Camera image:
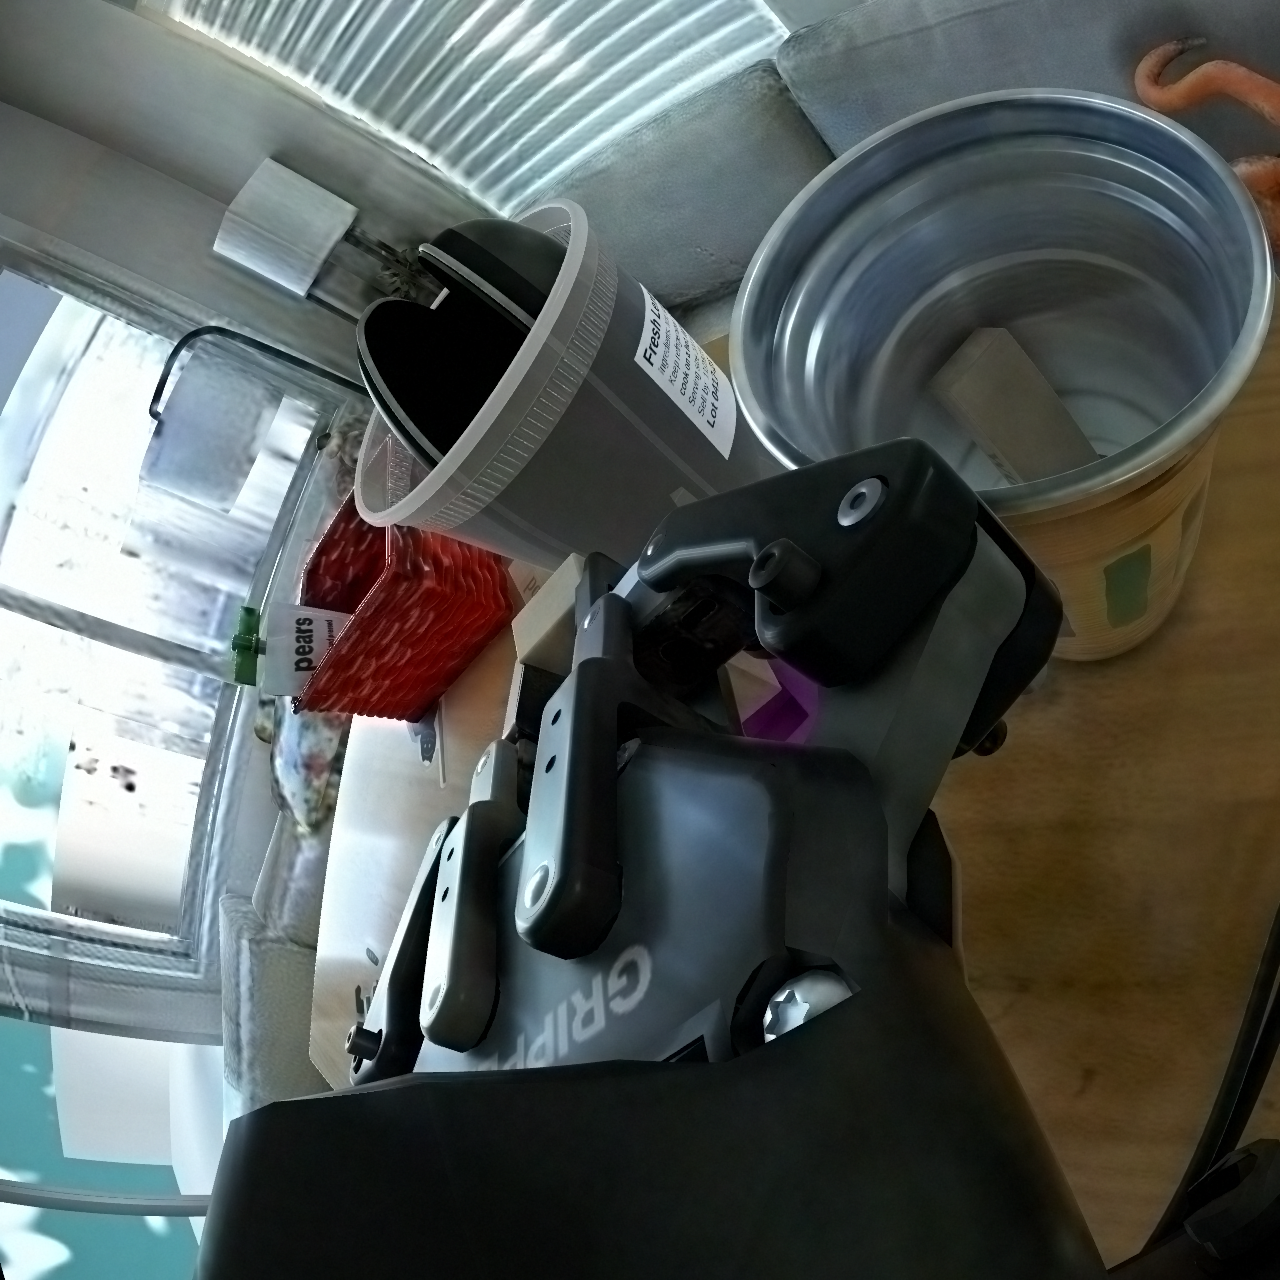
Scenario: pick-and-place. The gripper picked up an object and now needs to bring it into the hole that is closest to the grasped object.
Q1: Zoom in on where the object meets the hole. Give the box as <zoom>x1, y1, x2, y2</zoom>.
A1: <zoom>510, 550, 910, 950</zoom>
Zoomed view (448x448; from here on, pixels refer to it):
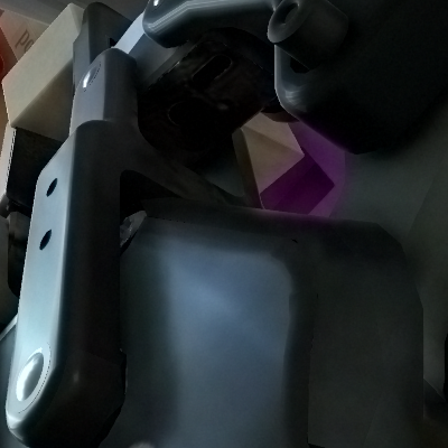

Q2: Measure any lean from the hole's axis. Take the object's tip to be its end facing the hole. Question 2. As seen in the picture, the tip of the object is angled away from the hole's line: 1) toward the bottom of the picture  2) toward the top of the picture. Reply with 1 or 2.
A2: 1

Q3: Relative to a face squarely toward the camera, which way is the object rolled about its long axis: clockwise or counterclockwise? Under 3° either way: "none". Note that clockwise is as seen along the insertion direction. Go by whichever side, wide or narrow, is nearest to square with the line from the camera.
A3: Clockwise

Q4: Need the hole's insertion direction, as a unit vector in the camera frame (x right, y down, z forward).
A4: [0.67, 0.29, 0.68]

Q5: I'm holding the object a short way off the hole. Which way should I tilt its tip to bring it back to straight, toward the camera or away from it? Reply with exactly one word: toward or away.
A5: away

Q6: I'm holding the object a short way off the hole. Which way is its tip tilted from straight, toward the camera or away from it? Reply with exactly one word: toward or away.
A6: toward

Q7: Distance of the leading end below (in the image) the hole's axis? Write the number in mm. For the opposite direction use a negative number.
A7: -6.9

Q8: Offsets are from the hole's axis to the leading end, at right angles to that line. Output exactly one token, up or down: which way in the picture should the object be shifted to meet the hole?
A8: down

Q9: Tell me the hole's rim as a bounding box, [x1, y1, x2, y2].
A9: [237, 145, 335, 256]

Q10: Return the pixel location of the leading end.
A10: (261, 164)

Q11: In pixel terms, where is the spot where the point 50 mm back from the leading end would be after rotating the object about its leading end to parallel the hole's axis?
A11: (136, 114)

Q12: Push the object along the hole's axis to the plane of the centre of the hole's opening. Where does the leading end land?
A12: (274, 170)

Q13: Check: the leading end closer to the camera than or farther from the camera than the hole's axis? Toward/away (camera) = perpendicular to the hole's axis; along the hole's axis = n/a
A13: Farther

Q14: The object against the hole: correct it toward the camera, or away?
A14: toward the camera

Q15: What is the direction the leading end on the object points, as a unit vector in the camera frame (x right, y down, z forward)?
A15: [0.71, 0.33, 0.63]

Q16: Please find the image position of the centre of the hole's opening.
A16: (284, 200)

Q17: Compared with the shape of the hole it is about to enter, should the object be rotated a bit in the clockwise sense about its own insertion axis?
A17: No

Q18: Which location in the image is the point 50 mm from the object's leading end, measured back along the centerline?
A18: (129, 105)

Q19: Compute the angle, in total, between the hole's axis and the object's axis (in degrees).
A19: 4°
